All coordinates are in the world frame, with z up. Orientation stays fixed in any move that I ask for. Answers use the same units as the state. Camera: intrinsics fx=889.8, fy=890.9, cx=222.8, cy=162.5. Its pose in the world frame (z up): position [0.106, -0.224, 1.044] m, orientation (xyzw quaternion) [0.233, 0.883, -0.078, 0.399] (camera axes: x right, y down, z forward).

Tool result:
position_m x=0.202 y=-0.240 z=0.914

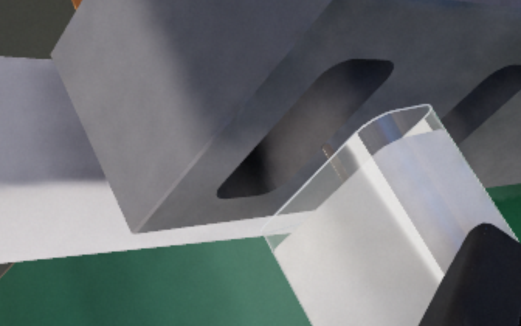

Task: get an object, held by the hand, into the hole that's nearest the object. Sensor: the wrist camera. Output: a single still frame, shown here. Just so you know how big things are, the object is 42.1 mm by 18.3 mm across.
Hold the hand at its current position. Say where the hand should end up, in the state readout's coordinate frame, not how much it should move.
x=0.202 y=-0.240 z=0.914

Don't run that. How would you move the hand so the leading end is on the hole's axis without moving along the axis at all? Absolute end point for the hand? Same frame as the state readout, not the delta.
x=0.205 y=-0.240 z=0.915
